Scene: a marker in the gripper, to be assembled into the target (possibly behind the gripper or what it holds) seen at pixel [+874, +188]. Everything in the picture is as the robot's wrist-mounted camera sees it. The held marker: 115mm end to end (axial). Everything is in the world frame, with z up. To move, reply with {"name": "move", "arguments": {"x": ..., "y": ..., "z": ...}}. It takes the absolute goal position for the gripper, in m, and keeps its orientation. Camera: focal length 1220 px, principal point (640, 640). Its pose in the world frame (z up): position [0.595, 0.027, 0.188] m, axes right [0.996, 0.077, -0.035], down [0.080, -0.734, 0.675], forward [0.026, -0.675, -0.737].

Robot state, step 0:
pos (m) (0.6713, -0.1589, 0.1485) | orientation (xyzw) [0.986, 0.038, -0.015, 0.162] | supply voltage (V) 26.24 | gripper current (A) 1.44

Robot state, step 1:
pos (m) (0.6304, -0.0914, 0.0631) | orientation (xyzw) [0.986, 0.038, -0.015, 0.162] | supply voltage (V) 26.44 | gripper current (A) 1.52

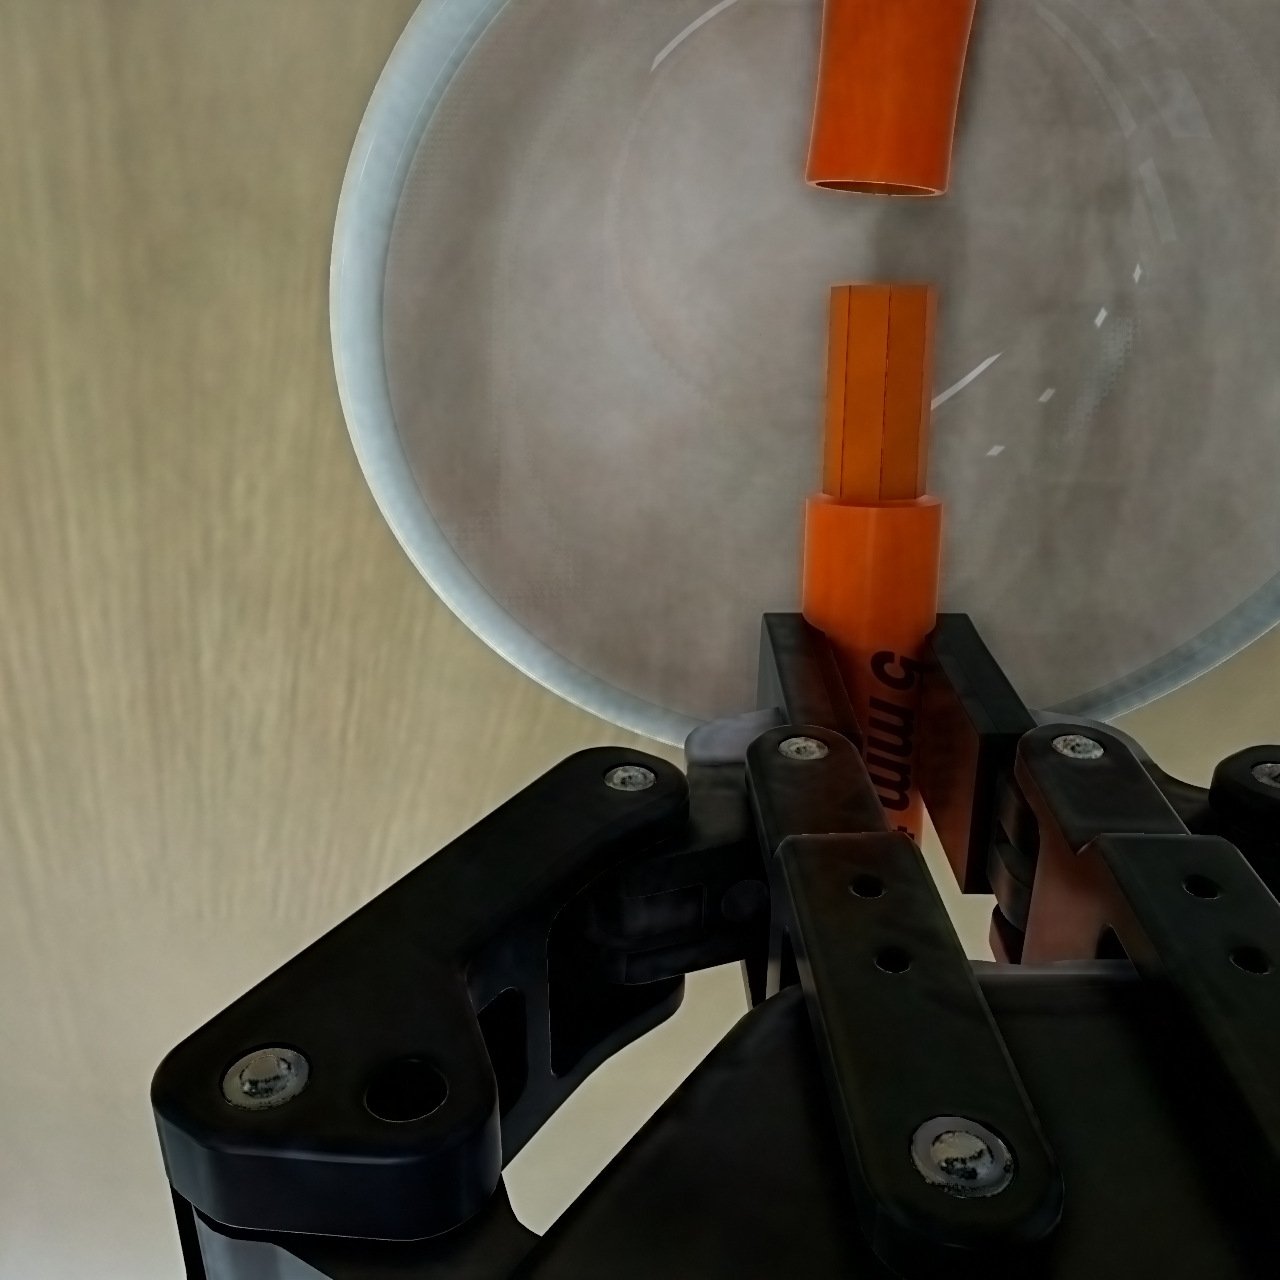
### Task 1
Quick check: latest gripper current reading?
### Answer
1.52 A
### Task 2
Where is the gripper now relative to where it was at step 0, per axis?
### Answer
(-0.0409, 0.0675, -0.0854)
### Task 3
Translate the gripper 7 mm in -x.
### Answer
{"name": "move", "arguments": {"x": 0.6234, "y": -0.0914, "z": 0.0631}}
